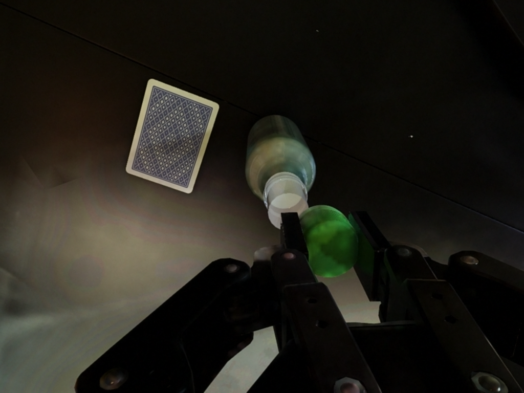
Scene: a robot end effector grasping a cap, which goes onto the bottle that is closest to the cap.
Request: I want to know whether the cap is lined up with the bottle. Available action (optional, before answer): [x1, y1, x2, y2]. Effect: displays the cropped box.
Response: [230, 140, 390, 300]
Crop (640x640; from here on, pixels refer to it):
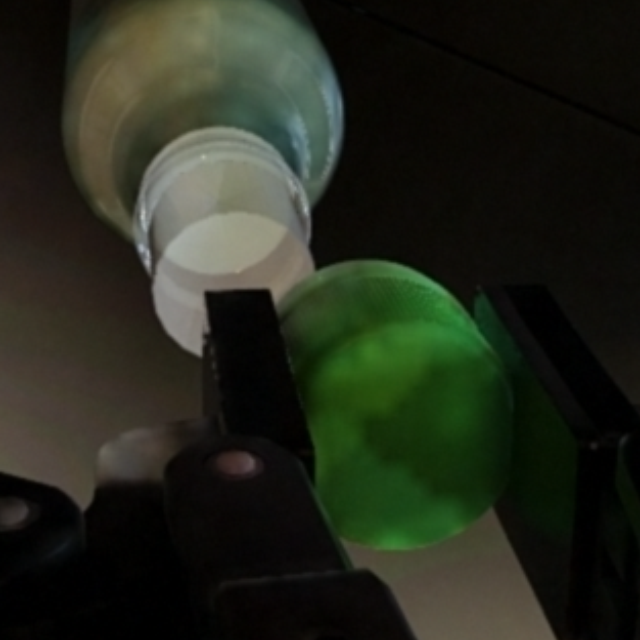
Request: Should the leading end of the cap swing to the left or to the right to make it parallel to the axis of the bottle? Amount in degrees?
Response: right, 3 degrees
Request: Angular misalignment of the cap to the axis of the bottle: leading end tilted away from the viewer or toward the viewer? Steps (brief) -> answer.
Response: If it were straight, the cap would be seen about 28° from end-on
It's seen about 22° from end-on
Its back end leans 28 - 22 = 6° toward the viewer, so its leading end points away from the viewer
Answer: away
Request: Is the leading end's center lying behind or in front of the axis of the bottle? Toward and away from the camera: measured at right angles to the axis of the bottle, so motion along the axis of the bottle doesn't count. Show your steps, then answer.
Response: Leading end at [362, 364], bottle at [234, 289]
Gap along the axis ≈ 21.0 mm
Pushed straight on, it lands at [336, 290]
Its miss has a component of 27.7 px away from the viewer
Scale that way ≈ 7.21 px/mm
Offset = 27.7 / 7.21 = 3.8 mm
Answer: behind
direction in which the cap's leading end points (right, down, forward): [-0.02, -0.24, 0.97]
